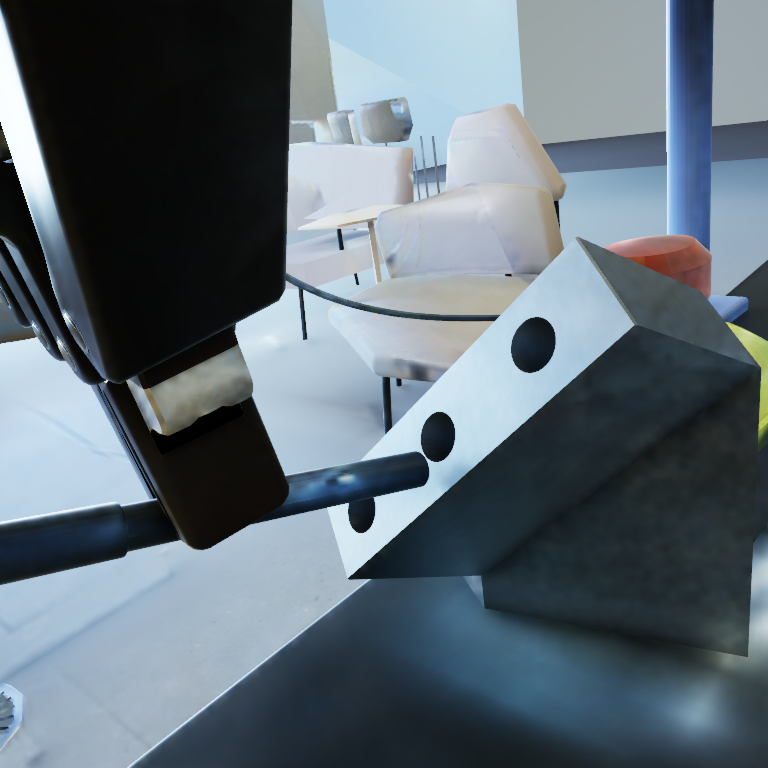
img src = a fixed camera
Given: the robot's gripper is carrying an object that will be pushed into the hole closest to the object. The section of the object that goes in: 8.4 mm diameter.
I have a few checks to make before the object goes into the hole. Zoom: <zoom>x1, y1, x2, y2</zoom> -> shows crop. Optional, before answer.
<zoom>320, 400, 500, 580</zoom>
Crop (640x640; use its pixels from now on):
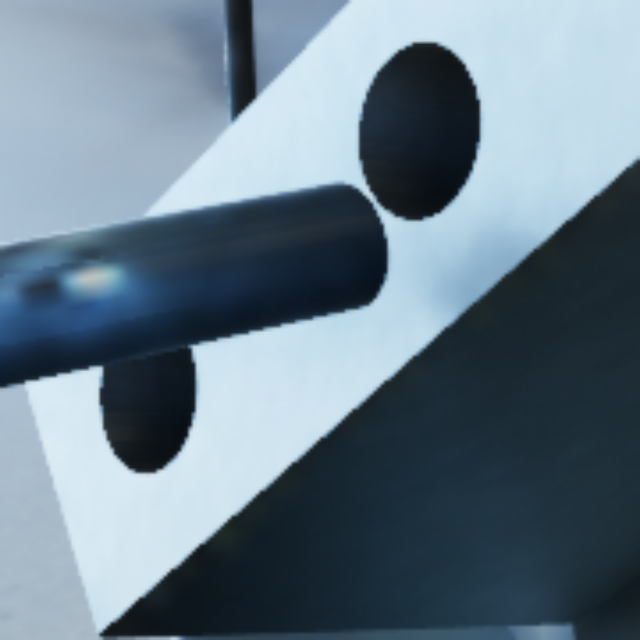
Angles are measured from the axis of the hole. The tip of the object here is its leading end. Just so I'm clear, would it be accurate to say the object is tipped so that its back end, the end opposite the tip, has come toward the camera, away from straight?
No
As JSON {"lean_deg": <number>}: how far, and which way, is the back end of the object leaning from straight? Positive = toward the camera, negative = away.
{"lean_deg": -2.7}
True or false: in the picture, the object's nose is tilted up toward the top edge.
True
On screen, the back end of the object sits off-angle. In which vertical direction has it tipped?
Down
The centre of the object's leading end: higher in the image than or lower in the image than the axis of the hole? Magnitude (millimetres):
lower, 8 mm
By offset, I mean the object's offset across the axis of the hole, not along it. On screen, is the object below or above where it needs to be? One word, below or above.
below
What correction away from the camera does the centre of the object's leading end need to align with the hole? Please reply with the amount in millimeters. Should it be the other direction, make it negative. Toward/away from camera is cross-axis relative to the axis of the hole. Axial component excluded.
-1
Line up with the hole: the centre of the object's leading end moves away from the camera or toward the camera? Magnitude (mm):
toward, 1 mm
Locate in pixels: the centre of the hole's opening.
x=417, y=130
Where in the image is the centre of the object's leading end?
x=351, y=244
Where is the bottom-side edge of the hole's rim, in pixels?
x=408, y=220
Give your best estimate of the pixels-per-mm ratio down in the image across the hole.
15.0
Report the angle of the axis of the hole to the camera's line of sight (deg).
47.2°
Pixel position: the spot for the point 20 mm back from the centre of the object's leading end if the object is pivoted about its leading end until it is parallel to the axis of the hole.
x=105, y=221
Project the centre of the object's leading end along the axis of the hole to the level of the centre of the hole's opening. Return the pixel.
x=400, y=249
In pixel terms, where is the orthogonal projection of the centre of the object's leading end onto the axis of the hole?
x=369, y=124
